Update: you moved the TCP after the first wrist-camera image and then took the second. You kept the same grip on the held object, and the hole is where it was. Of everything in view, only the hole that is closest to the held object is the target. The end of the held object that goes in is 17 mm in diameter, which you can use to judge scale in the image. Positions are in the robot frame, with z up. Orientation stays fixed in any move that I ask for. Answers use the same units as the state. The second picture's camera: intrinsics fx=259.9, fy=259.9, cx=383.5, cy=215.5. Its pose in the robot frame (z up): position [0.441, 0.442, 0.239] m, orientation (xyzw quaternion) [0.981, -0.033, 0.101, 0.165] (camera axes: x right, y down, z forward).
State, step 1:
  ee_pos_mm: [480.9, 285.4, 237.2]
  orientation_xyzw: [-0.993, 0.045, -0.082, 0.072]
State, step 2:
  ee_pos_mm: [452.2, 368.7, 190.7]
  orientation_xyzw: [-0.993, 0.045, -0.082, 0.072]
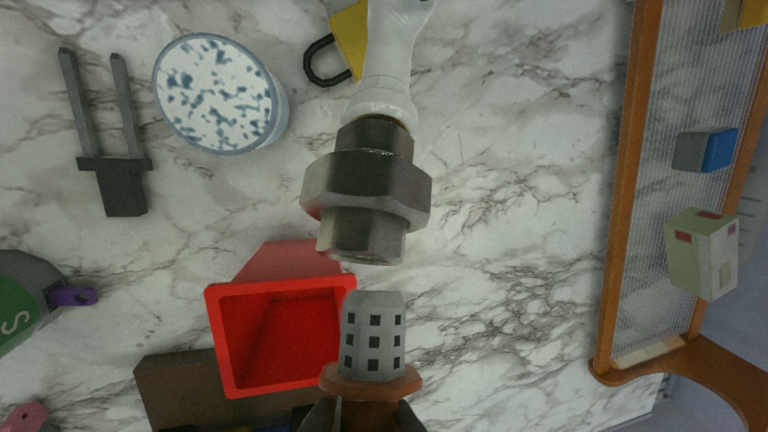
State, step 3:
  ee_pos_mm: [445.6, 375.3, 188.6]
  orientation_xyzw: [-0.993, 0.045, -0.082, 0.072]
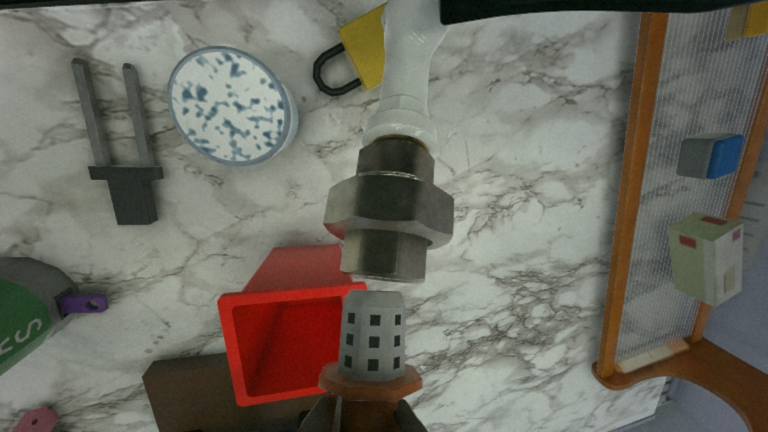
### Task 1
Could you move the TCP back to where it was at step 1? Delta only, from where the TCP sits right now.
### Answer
[35.3, -89.9, 48.6]

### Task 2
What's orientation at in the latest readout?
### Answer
[-0.993, 0.045, -0.082, 0.072]
